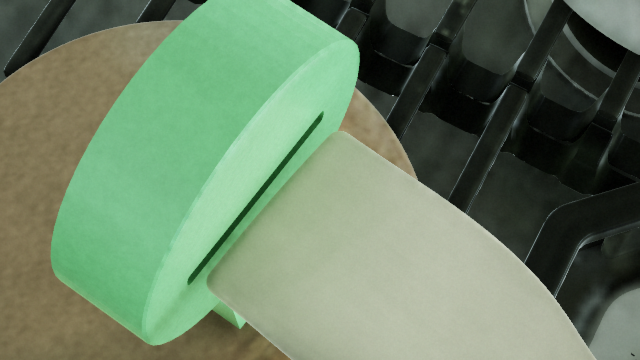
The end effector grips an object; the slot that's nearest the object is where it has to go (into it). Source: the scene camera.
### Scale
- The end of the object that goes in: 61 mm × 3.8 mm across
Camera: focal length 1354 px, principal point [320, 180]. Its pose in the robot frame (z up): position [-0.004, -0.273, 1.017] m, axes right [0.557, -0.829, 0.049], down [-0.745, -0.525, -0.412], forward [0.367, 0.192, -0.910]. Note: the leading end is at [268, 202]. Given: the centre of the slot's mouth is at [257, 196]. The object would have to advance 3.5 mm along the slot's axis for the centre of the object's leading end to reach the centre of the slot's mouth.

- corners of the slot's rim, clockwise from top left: [324, 108], [323, 118], [187, 287], [186, 279]
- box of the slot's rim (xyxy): [186, 108, 324, 287]
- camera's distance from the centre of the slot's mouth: 37.6 cm
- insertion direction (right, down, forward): [-0.81, -0.54, 0.20]
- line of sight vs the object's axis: 75.4°
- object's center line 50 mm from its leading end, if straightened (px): [418, 303]
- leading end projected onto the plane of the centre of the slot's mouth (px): [258, 195]
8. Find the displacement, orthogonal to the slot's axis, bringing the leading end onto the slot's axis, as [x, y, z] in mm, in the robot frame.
[-0.3, 0.0, -0.1]
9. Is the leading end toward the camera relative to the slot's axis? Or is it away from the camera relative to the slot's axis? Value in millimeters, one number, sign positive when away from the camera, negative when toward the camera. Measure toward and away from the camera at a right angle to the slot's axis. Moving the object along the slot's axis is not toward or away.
0.0
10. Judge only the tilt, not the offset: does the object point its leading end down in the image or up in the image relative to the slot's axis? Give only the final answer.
up
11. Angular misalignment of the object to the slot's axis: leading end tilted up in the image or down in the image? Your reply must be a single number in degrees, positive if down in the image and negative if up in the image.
-2.7
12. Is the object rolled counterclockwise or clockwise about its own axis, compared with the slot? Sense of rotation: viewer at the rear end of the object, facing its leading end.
counterclockwise
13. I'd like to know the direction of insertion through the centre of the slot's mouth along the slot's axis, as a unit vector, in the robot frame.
[0.03, 1.00, 0.00]
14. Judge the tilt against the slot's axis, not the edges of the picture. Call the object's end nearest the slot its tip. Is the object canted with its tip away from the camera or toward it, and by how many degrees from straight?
Tip away from the camera, 1.6°
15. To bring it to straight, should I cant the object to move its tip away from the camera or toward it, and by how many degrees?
Tip toward the camera, 1.6°
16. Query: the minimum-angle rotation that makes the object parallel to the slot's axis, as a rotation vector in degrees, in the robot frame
[1, 0, 3]
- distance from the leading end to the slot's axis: 0.3 mm
